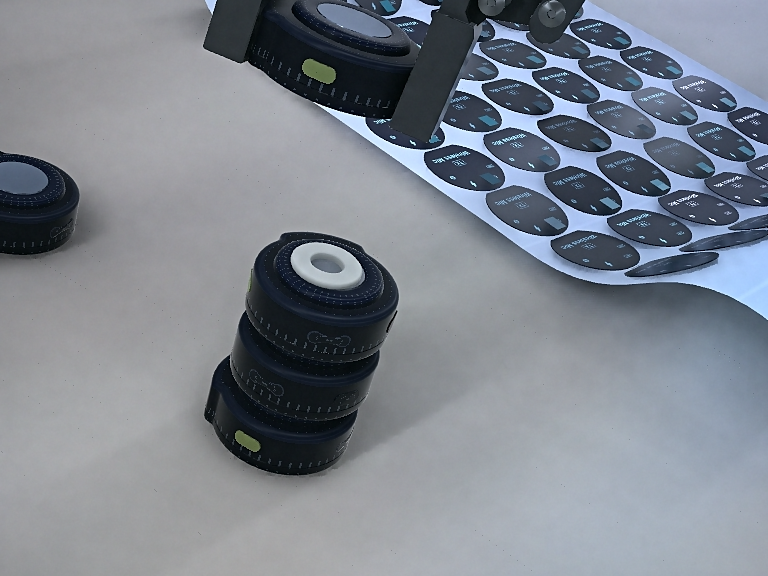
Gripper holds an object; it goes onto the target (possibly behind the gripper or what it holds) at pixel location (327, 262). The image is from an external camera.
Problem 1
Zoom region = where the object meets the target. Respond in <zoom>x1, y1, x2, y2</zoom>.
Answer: <zoom>80, 0, 530, 450</zoom>
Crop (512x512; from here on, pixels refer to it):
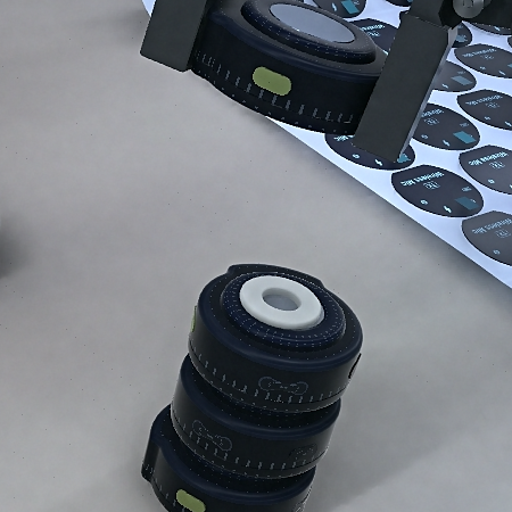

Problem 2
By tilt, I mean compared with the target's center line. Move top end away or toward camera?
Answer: toward

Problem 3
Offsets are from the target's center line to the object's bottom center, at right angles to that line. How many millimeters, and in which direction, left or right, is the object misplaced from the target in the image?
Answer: 9.1 mm, left

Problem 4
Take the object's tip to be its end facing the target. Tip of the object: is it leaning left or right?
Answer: Left.

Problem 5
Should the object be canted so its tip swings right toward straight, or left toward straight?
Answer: Right

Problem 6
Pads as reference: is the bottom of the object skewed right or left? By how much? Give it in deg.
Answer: 0°
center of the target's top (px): (281, 298)
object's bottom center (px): (281, 91)
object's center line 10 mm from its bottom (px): (302, 33)
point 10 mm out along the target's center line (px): (296, 249)
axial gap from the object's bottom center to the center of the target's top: 36.6 mm
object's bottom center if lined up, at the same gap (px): (337, 109)
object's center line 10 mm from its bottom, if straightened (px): (297, 34)
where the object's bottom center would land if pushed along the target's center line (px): (230, 282)
